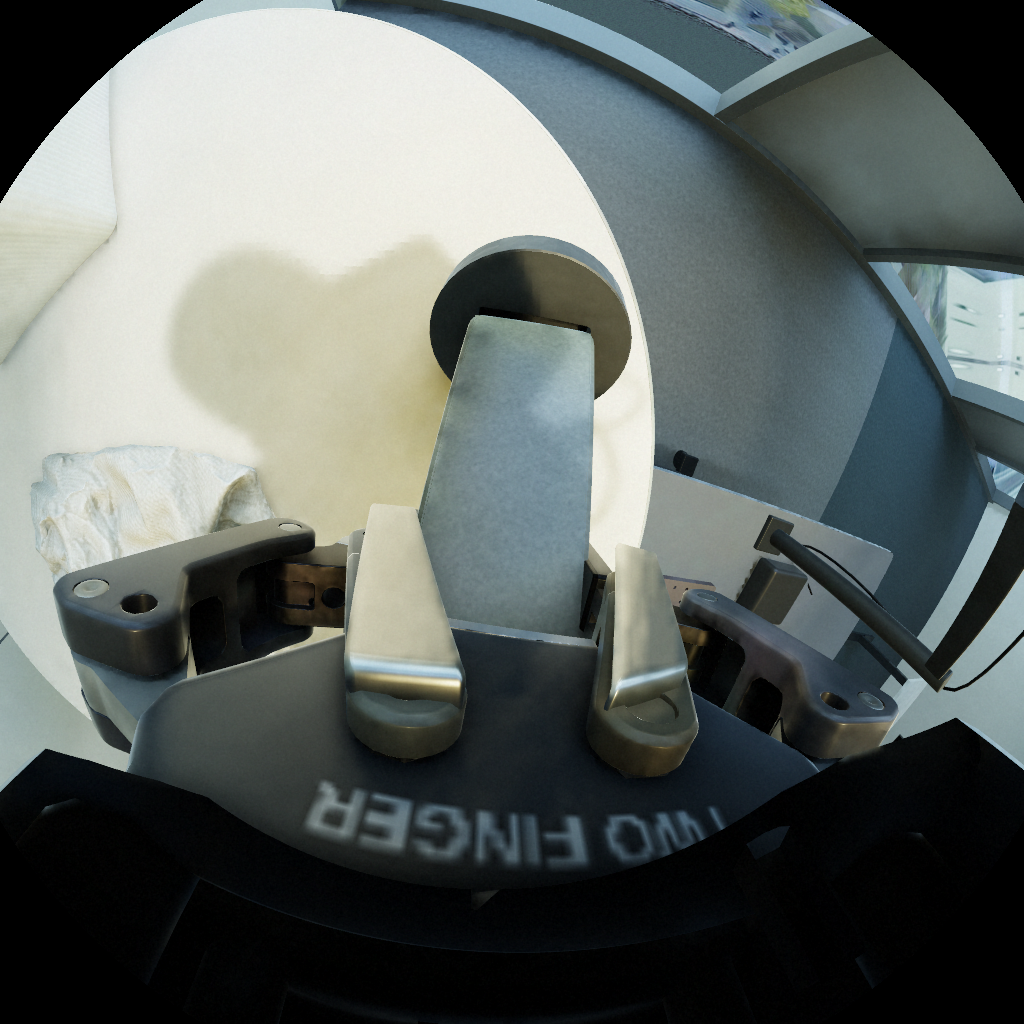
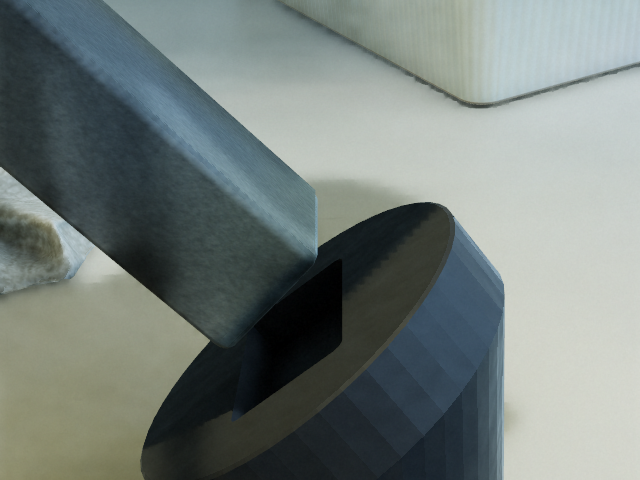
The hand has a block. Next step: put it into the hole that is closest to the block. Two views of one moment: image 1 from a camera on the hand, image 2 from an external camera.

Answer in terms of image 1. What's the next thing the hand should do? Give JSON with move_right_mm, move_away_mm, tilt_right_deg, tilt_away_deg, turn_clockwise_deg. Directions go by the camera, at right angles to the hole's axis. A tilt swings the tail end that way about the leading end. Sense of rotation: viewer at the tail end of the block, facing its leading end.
{"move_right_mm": -0.4, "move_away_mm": 7.8, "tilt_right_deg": 1, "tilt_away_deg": -8, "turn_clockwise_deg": 1}

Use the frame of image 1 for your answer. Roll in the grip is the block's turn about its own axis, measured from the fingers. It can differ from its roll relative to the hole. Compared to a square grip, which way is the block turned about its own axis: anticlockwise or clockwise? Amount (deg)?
3 degrees anticlockwise
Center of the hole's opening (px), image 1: (529, 343)
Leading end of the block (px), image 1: (529, 346)
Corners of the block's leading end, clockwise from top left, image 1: (477, 312), (591, 331), (575, 378), (475, 361)
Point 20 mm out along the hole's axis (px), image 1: (526, 368)
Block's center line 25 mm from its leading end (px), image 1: (523, 388)
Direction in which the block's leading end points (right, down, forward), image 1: [0.12, -0.90, 0.42]
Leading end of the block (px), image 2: (279, 271)
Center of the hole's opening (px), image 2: (290, 333)
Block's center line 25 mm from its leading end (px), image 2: (196, 200)
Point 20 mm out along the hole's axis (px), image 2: (235, 271)
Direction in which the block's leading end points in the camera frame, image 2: [0.73, 0.64, 0.22]
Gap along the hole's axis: 13.8 mm
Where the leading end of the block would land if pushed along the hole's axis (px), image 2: (316, 314)
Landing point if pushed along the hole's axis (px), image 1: (531, 329)

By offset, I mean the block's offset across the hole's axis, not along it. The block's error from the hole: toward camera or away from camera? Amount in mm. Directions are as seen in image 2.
Toward camera, 2.2 mm.
